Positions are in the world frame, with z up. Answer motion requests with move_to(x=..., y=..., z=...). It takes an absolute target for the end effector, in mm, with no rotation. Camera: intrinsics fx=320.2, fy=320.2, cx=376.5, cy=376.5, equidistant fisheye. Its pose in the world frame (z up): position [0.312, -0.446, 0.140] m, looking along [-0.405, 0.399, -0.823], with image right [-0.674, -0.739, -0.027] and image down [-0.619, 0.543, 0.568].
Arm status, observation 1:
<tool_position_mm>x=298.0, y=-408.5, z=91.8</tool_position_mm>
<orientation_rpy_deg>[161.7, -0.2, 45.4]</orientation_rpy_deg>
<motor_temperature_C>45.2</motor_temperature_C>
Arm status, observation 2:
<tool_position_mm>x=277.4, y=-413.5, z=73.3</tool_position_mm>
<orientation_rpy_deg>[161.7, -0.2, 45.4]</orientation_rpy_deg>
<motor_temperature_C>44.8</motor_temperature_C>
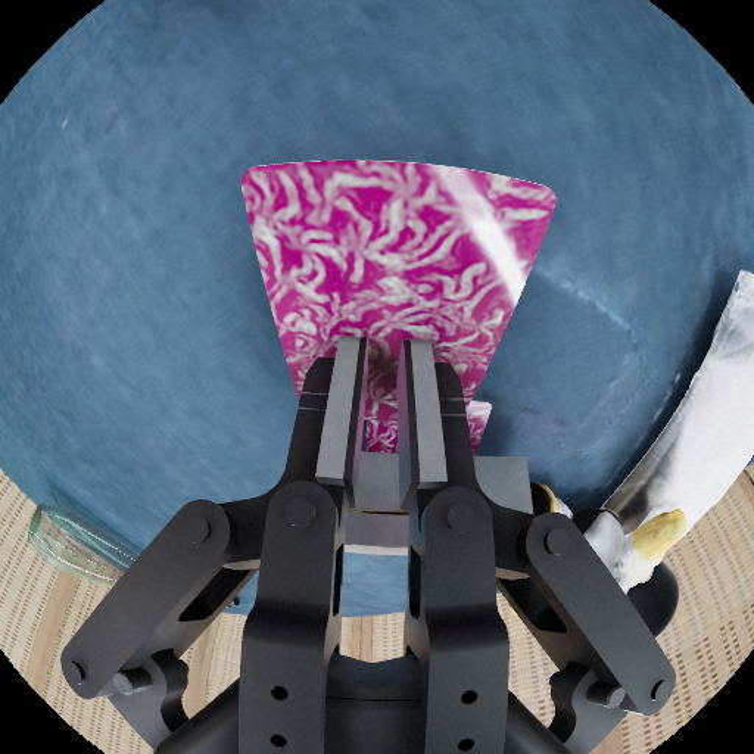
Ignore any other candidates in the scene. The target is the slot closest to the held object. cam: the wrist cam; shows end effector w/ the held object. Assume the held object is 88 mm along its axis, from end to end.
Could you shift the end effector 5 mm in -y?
move_to(x=277.4, y=-418.5, z=73.3)
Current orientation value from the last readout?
[161.7, -0.2, 45.4]
